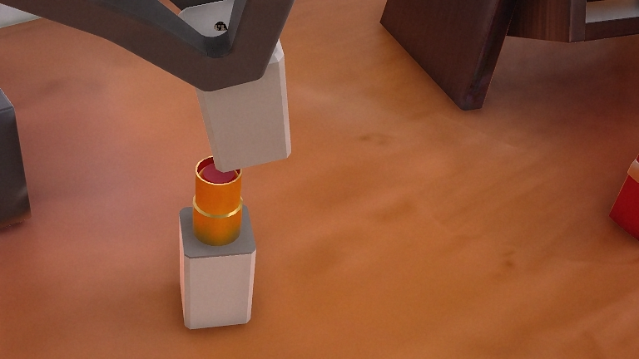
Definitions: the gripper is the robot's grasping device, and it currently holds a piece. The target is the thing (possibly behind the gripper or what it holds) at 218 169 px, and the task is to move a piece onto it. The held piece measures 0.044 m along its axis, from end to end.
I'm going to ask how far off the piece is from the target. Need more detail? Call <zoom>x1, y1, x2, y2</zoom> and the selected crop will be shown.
<zoom>70, 10, 300, 240</zoom>
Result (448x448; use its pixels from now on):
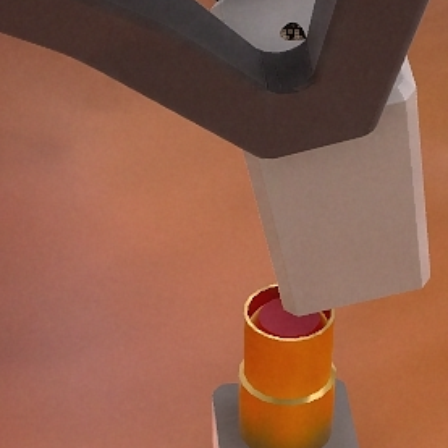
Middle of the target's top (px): (289, 311)
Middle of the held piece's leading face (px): (344, 240)
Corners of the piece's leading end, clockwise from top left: (258, 197), (399, 167), (433, 285), (285, 319)
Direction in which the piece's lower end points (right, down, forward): [0.01, 0.49, 0.87]
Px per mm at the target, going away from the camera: 4.4
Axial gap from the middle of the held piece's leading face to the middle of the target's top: 9 mm
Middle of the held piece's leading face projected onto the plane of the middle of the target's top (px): (341, 288)

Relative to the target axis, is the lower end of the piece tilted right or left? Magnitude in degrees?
Right, 8°

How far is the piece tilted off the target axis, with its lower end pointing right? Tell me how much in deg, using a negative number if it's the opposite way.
8

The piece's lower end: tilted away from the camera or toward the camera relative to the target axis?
Away

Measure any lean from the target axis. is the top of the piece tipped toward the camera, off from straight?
yes

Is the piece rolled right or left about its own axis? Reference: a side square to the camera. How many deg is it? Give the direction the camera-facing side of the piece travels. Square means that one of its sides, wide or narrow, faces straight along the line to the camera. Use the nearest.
Right, 4°

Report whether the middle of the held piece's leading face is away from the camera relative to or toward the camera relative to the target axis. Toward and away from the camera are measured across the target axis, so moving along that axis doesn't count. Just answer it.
Away

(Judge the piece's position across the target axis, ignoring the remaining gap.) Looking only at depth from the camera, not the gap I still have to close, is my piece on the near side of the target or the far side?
It's on the far side.

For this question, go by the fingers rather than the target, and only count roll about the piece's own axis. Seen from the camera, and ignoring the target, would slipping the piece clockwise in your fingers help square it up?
Yes

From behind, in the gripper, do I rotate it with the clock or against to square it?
with

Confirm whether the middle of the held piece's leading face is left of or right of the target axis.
Right
